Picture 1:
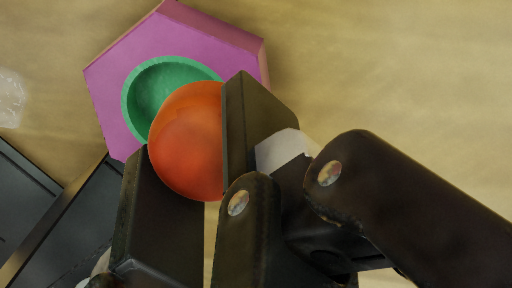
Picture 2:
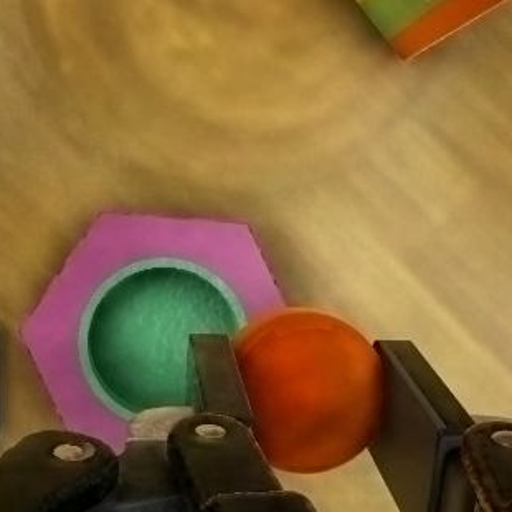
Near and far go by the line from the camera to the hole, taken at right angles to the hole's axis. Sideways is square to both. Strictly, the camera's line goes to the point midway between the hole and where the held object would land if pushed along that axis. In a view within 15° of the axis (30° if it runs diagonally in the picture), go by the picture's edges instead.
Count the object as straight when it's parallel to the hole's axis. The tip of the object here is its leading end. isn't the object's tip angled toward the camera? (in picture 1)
no

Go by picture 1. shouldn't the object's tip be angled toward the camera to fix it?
yes

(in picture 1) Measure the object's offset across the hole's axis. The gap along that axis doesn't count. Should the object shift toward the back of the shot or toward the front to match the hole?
Toward the back

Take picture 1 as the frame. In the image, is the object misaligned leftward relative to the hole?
No

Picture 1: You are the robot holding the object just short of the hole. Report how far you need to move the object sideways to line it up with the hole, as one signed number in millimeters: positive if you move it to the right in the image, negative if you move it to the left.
-11.6 mm
